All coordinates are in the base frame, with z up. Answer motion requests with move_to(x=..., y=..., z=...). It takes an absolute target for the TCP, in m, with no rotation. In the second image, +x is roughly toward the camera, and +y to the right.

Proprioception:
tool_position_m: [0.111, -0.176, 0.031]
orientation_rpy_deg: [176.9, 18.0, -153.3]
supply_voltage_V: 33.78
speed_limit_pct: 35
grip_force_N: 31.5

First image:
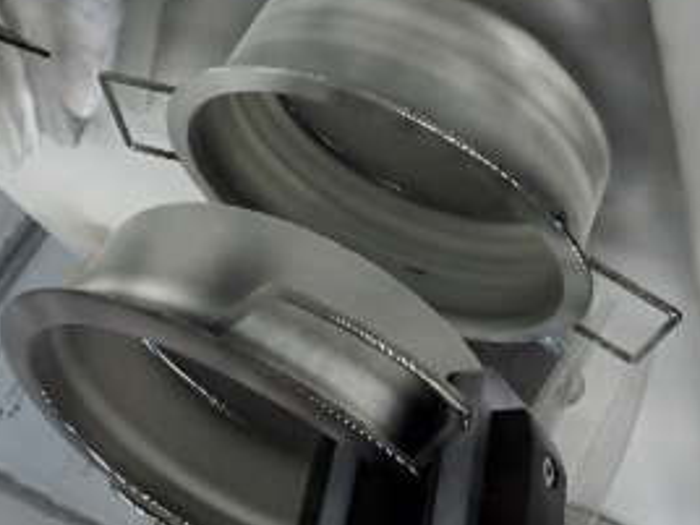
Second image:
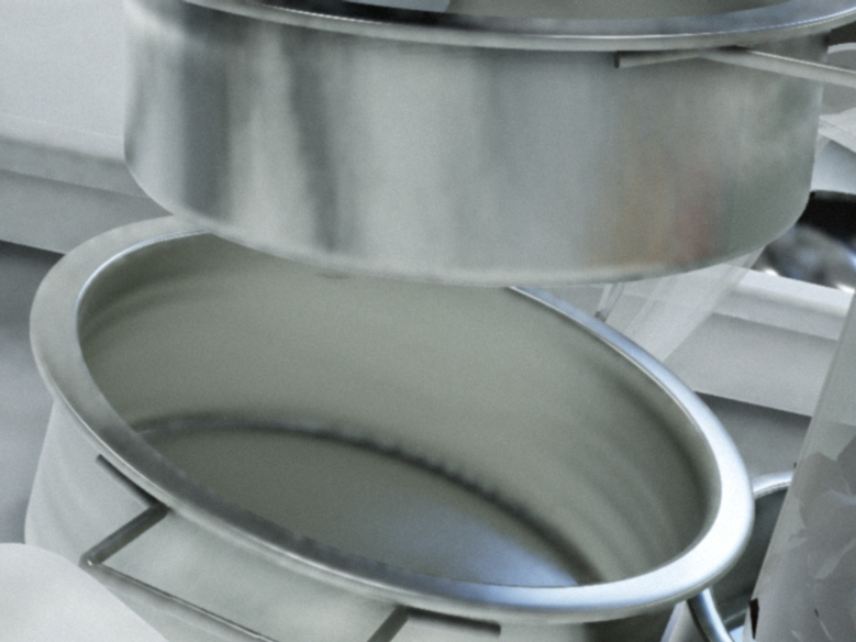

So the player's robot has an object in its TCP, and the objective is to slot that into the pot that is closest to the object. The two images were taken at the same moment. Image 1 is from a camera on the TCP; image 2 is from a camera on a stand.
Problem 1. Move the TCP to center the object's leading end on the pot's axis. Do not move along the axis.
move_to(x=0.111, y=-0.175, z=0.031)
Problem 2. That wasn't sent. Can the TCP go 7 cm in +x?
move_to(x=0.181, y=-0.176, z=0.031)
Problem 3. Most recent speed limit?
35%
